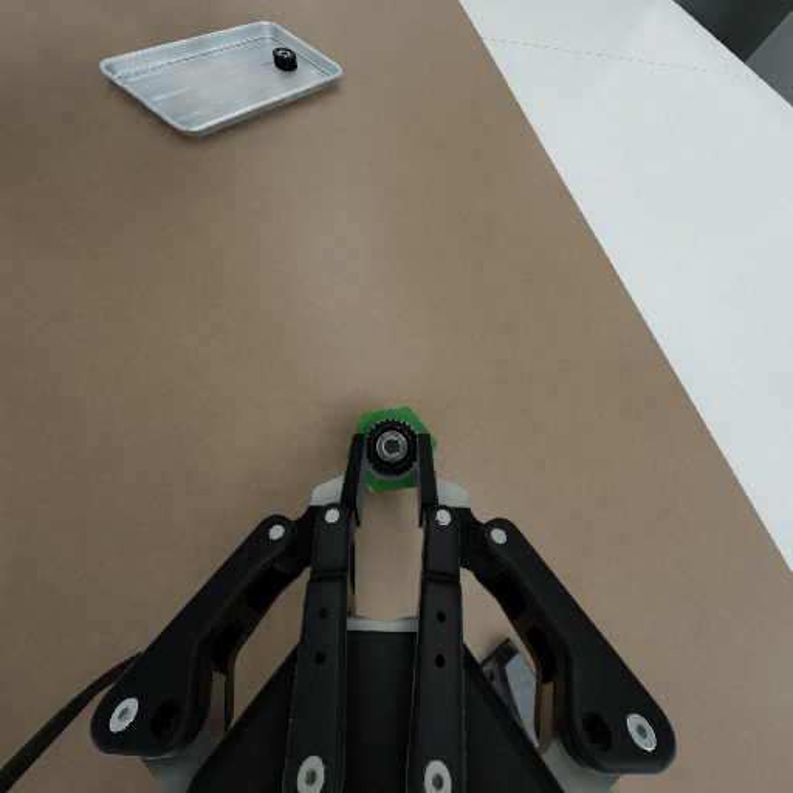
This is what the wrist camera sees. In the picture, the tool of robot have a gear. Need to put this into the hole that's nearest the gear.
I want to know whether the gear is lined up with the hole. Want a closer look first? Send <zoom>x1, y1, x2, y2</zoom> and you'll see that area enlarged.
<zoom>310, 350, 470, 510</zoom>
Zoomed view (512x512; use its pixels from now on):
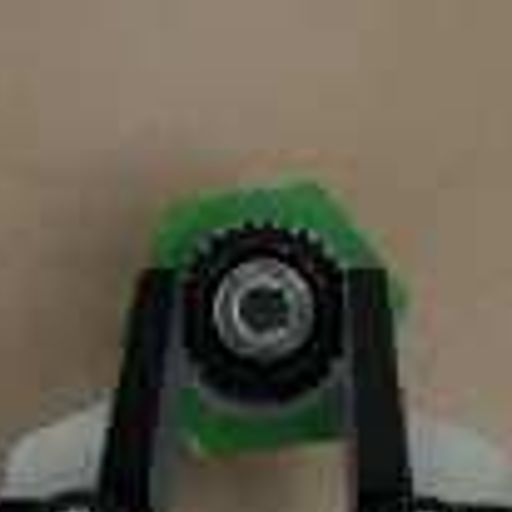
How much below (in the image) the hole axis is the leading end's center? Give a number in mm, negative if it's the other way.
-2.8
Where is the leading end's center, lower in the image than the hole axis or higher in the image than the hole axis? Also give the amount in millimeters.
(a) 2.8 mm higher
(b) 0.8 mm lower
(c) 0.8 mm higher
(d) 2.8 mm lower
a
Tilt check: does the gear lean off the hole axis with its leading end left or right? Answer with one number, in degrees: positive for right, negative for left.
-0.1
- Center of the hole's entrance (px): [263, 318]
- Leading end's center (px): [265, 303]
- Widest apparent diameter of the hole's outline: 185 px
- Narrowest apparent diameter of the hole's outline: 181 px
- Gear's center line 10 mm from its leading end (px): [263, 309]
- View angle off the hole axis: 6.7°
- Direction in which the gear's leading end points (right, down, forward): [0.02, 0.07, 1.00]
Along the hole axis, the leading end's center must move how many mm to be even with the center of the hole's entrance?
Unclear from nearly end-on: roughly 0 to 11 mm. A look from the side would help.
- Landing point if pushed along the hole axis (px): [266, 301]
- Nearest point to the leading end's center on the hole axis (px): [262, 319]
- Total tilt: 0.1°
